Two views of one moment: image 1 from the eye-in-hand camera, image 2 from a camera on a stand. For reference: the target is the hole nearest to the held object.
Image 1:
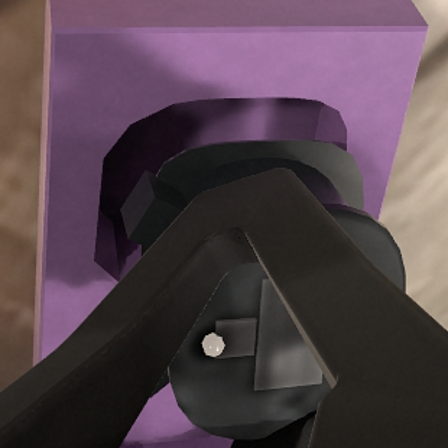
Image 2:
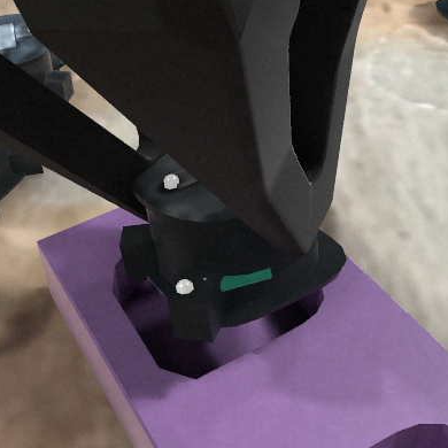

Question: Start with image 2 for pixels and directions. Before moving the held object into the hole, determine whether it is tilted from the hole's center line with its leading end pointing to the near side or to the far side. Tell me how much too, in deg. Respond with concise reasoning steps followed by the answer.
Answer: If it were straight, the held object would be seen about 42° from end-on
It's seen about 55° from end-on
Its tail end leans 55 - 42 = 13° to the far side, so its leading end points to the near side
Answer: 13° to the near side
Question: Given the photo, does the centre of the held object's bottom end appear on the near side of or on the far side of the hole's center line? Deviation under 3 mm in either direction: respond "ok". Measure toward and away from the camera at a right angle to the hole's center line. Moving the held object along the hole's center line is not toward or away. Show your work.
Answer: Image 2: leading end at (228,262), hole at (211,280)
Image 1: leading end at (240,247), hole at (222,193)
Let g be the gap along the axis, d the offset away from image 2's camera, and s the offset to the right in image 2
s ≈ 3.5 mm
In image 2 it looks 3.3 mm out along the axis: 0.65 g + 0.76 d - 0.01 s = 3.3
In image 1 it looks 8.5 mm out along the axis: 0.7 g - 0.46 d + 0.55 s = 8.5
Solving: g = 7.9 mm, d = -2.3 mm
Answer: ok
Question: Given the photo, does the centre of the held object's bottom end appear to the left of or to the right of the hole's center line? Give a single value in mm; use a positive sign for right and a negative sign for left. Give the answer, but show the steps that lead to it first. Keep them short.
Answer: Leading end at (228,262), hole at (211,280)
Gap along the axis ≈ 7.9 mm
Pushed straight in, it lands at (228,288)
Its miss has a component of 17.3 px right
Scale that way ≈ 4.9 px/mm
Offset = 17.3 / 4.9 = 3.5 mm
Answer: 3.5
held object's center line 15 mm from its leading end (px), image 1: (267,305)
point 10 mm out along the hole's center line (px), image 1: (234,240)
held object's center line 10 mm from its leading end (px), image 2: (222,219)
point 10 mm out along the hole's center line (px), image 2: (210,246)
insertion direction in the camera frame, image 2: [0.08, 0.73, 0.68]
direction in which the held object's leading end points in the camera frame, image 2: [0.18, 0.86, 0.47]
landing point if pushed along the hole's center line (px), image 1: (230,210)
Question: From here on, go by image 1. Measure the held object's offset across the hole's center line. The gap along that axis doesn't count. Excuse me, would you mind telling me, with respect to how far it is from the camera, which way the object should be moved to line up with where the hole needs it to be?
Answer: Nearer the camera
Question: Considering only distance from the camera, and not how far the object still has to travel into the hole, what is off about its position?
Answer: It is too far from the camera
